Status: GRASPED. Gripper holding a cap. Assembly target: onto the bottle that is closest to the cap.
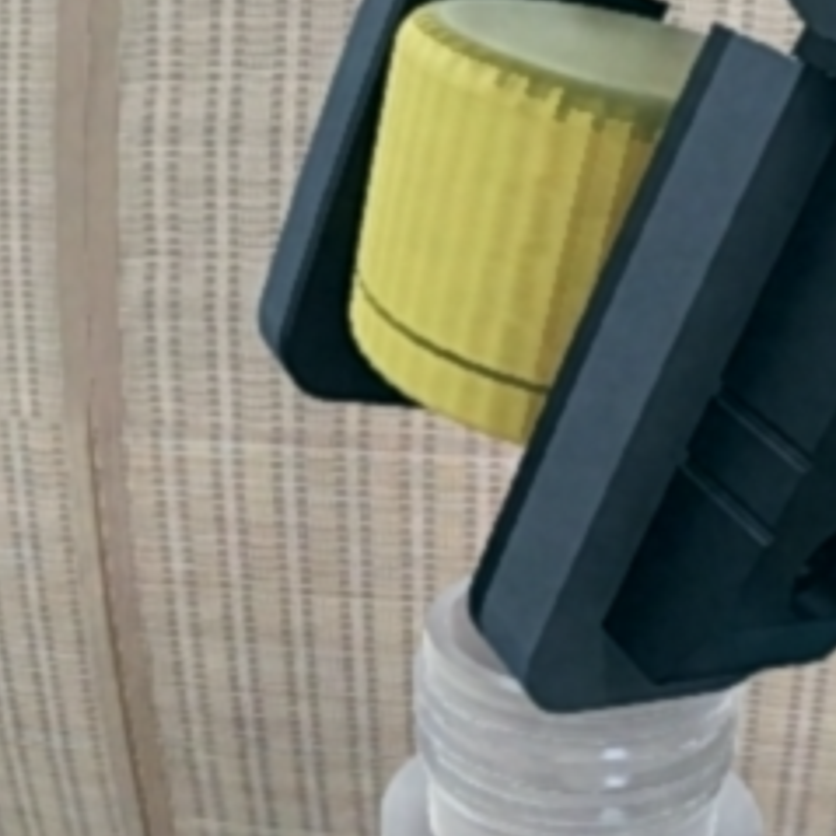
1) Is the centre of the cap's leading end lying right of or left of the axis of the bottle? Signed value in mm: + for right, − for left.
-2

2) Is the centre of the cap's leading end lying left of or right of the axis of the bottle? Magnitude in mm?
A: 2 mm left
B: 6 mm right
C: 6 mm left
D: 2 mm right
A

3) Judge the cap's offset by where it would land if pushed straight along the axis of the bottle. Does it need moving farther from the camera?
Yes.

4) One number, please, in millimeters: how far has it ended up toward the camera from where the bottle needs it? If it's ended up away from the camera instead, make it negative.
+5 mm

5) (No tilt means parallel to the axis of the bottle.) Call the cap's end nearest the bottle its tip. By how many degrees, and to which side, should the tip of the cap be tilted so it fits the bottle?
9° to the right

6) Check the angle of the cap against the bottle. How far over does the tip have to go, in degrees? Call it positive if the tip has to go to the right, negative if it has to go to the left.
+9°

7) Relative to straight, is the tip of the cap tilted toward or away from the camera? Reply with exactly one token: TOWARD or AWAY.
AWAY

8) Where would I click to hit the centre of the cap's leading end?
(571, 348)

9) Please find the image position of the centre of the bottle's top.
(581, 622)

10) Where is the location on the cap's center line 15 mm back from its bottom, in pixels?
(620, 143)

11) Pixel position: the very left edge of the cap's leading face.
(353, 305)

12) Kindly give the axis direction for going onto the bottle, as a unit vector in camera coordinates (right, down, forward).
[-0.09, 0.95, 0.30]

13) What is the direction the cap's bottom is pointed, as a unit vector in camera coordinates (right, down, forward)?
[-0.26, 0.84, 0.47]

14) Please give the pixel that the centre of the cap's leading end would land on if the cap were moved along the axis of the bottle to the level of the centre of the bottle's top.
(556, 649)
